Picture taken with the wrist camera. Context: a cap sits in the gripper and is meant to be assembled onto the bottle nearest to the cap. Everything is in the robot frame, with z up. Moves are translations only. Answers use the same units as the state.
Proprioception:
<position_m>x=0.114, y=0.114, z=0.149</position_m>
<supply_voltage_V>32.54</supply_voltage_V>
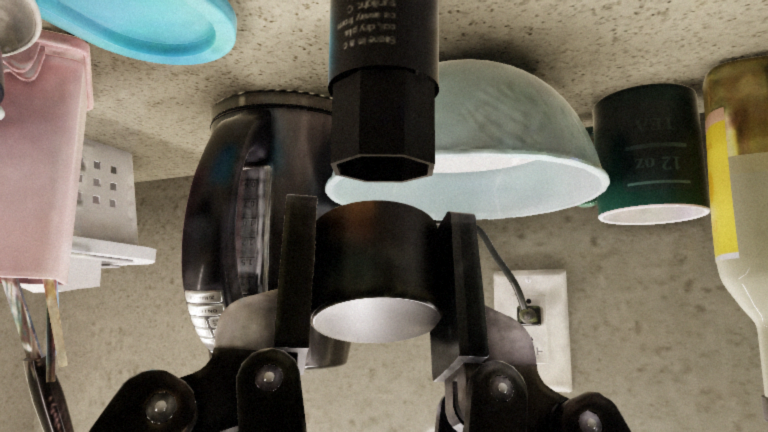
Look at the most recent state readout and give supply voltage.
32.54 V

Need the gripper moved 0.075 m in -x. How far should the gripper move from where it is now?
x=-0.075, y=0.000, z=0.000

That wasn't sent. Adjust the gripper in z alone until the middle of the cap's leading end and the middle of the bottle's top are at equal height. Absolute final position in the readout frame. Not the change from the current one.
x=0.114, y=0.114, z=0.133
